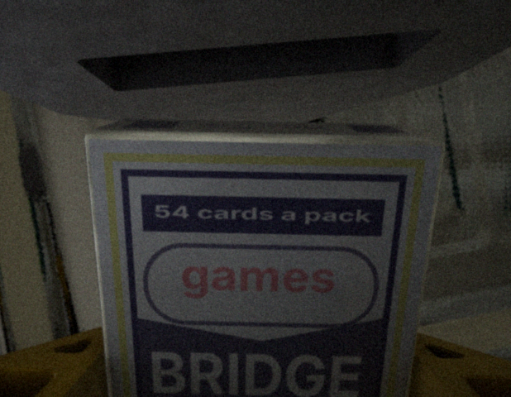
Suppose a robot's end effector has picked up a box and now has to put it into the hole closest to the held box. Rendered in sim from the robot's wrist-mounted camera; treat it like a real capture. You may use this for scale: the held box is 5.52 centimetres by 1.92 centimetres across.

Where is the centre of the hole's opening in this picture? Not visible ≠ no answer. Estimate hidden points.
(258, 64)

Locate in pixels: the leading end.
(263, 126)

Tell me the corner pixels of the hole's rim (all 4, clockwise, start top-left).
(73, 59), (445, 28), (396, 67), (115, 91)

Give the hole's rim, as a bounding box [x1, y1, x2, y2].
[73, 28, 445, 91]

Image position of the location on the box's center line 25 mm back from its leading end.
(260, 260)

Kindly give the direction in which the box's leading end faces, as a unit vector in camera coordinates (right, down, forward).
[0.02, -0.96, -0.28]

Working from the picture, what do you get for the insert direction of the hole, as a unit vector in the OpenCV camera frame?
[-0.09, -1.00, -0.02]

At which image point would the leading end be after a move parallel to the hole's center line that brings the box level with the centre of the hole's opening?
(257, 60)

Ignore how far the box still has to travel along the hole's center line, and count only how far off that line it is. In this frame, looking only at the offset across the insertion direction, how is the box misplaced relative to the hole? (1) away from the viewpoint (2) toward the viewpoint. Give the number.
2

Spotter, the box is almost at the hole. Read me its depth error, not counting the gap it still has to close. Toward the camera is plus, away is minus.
+2.5 mm

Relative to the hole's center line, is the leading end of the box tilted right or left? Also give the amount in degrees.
7 deg right

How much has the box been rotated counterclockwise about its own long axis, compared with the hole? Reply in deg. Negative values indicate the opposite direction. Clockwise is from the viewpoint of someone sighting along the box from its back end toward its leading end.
2

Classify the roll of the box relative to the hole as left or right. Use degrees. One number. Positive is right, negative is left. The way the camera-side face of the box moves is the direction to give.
-2

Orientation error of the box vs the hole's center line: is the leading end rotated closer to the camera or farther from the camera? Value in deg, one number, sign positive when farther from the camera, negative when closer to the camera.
-15

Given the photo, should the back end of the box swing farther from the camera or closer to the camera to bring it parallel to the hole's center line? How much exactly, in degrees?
15 deg closer
